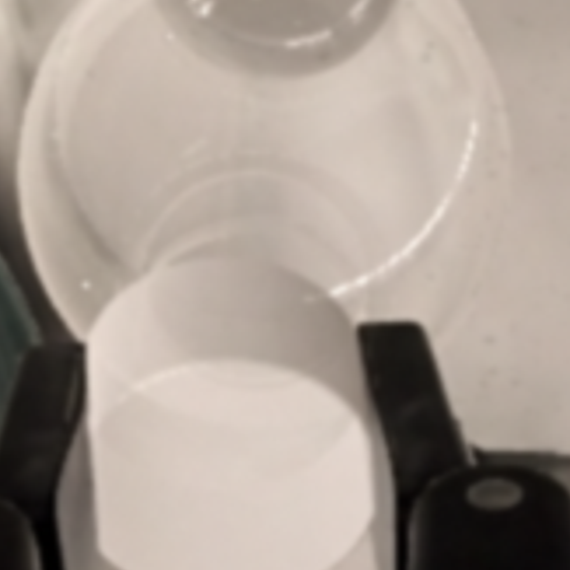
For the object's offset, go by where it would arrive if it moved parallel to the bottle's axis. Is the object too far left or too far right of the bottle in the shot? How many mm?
Left, 3 mm
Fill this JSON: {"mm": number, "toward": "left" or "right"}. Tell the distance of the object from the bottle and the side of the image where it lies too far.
{"mm": 3, "toward": "left"}
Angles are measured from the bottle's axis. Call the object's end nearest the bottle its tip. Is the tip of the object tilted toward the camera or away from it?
toward
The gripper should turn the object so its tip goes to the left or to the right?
So the tip goes to the right.
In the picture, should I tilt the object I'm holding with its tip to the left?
No
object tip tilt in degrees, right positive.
-4.9
